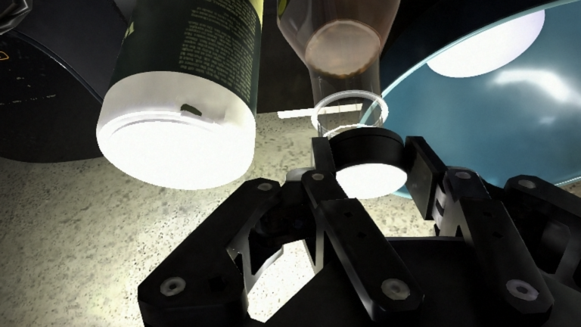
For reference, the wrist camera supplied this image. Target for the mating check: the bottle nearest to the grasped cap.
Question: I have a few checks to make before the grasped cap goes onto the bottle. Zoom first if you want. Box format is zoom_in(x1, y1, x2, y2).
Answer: zoom_in(260, 50, 420, 210)
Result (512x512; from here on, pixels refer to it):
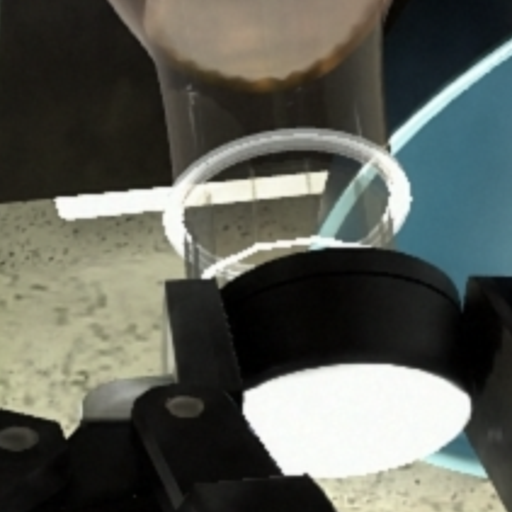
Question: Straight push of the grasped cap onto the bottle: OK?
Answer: No. Shift the grasped cap 4.6 mm left and 1.9 mm away from the camera. Then push it straight on.
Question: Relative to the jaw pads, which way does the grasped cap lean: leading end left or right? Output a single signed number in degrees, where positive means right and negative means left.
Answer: 0
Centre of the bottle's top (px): (293, 299)
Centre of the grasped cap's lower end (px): (326, 319)
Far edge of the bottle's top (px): (300, 352)
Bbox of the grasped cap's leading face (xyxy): [198, 242, 459, 382]
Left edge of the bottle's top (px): (187, 312)
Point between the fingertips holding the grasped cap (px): (331, 337)
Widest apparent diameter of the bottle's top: 216 px
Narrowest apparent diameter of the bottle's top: 113 px
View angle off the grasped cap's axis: 58°
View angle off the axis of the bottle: 58°
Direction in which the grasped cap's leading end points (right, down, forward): [-0.01, -0.86, 0.51]
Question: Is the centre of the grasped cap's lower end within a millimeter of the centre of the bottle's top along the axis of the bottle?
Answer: No
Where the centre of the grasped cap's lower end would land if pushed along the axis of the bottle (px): (323, 289)
